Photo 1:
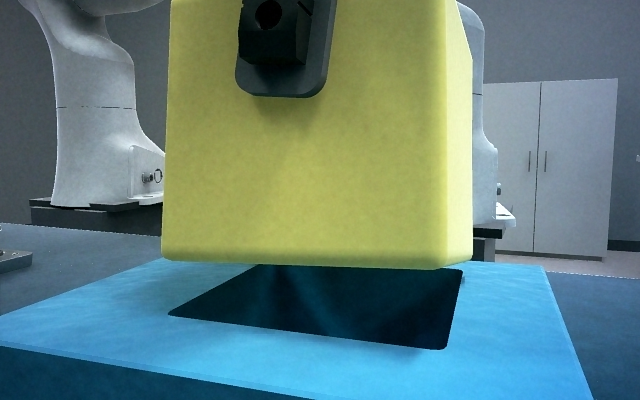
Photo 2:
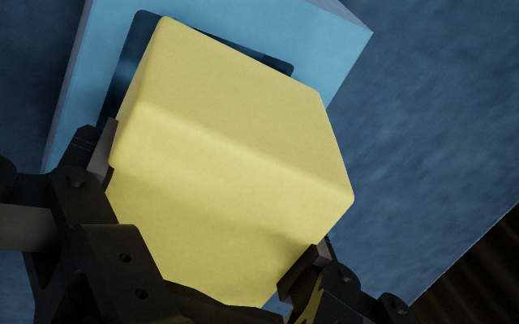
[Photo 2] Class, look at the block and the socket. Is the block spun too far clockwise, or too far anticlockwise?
clockwise

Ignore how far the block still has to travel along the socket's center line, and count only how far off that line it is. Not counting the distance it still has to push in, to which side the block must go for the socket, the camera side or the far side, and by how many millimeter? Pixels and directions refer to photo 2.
To the camera side, 2 mm.

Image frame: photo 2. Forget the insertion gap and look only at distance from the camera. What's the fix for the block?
Move it toward the camera.

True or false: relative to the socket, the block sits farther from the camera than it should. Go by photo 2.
True

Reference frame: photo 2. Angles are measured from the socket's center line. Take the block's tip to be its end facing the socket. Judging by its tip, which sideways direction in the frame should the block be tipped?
Left

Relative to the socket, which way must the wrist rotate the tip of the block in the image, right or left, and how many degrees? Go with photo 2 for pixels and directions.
Left, 11 degrees

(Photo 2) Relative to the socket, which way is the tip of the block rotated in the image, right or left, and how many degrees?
Right, 11 degrees

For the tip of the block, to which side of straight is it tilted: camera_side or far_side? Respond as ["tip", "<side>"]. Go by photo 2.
["tip", "far_side"]

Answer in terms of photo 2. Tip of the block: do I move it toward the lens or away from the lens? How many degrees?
Toward the lens, 5°

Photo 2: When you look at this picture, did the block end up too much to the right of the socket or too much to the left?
right

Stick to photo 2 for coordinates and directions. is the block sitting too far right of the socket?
yes

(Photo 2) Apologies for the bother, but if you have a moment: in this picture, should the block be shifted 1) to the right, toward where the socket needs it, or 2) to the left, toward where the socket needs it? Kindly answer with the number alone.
2
